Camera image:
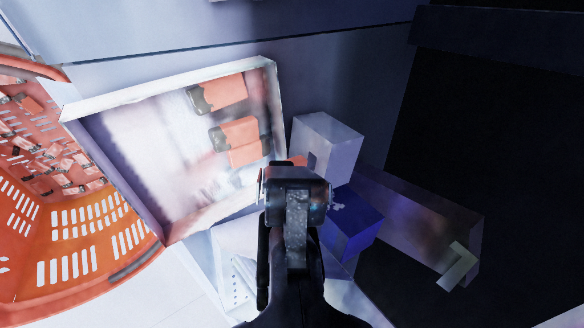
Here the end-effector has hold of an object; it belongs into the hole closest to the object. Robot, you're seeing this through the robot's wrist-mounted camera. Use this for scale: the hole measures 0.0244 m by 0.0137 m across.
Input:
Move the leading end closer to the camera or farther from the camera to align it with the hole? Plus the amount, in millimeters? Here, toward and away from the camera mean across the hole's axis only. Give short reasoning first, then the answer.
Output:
Leading end at [303, 166], hole at [310, 163]
Gap along the axis ≈ 12.4 mm
Pushed straight in, it lands at [312, 163]
Its miss has a component of 2.1 px closer to the camera
Scale that way ≈ 0.56 px/mm
Offset = 2.1 / 0.56 = 3.8 mm
Final answer: farther, 3.8 mm
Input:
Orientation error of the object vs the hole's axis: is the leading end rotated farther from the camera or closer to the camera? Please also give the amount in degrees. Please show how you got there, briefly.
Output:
If it were straight, the object would be seen about 57° from end-on
It's seen about 55° from end-on
Its tail end leans 57 - 55 = 2° closer to the camera, so its leading end points farther from the camera
Final answer: farther, 2°
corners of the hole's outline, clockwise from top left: [308, 150], [317, 157], [313, 176], [305, 169]
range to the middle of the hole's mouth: 23.2 cm
